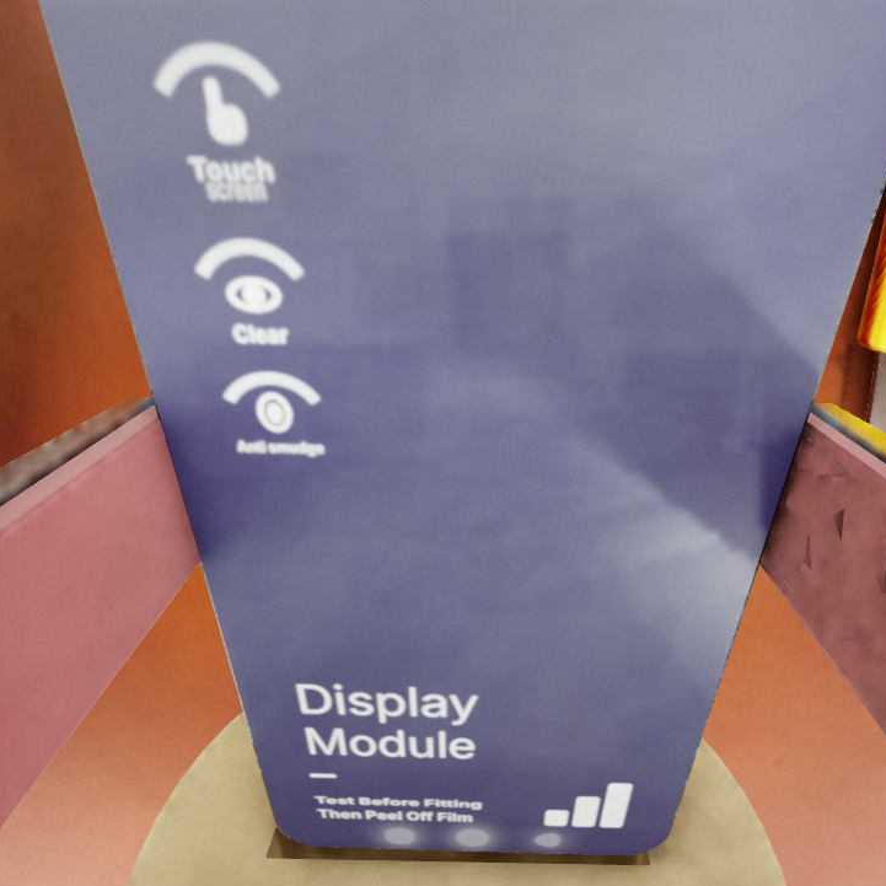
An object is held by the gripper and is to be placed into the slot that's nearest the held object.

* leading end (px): [471, 834]
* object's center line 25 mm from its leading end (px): [472, 758]
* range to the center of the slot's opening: 14.4 cm
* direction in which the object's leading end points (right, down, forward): [-0.01, 0.85, 0.53]
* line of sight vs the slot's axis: 32 deg
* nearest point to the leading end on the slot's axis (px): [458, 833]
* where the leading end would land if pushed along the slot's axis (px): [471, 840]

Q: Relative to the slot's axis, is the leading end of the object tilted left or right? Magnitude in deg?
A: 0 deg

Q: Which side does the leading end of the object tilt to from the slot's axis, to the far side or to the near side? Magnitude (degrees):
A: 4 deg to the far side

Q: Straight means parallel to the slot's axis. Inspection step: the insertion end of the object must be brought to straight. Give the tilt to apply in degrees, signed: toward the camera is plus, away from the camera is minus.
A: 4°
